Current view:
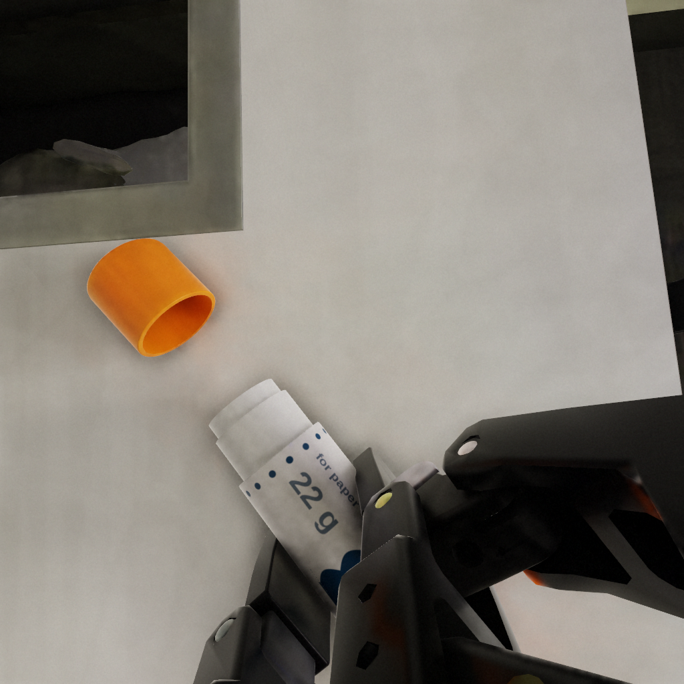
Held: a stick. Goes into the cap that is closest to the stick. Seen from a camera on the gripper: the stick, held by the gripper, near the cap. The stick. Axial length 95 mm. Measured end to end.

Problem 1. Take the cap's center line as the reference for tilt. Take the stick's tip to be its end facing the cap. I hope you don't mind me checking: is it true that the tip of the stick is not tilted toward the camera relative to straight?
No
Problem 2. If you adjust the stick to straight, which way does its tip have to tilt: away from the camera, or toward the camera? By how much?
Away from the camera, 2.4 degrees
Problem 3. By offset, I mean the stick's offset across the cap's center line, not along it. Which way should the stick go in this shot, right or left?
It should go right.
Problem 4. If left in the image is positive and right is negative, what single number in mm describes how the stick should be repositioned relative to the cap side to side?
-2.2 mm
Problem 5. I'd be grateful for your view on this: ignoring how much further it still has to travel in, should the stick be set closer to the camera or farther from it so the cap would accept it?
farther
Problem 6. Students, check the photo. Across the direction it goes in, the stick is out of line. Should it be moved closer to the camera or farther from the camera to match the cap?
Farther
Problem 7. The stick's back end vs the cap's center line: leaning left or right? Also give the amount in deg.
left, 5.6 degrees
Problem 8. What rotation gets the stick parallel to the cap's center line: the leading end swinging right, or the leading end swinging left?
left
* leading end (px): (241, 402)
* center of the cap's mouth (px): (179, 325)
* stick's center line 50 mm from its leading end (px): (353, 549)
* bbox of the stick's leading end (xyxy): [209, 378, 272, 426]
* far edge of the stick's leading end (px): (245, 406)
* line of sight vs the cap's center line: 65.4 degrees
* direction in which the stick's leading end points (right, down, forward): [-0.63, -0.77, 0.13]
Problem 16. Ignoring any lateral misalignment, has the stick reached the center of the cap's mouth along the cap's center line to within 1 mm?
no
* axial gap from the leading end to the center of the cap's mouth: 31.6 mm
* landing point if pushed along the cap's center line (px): (169, 325)
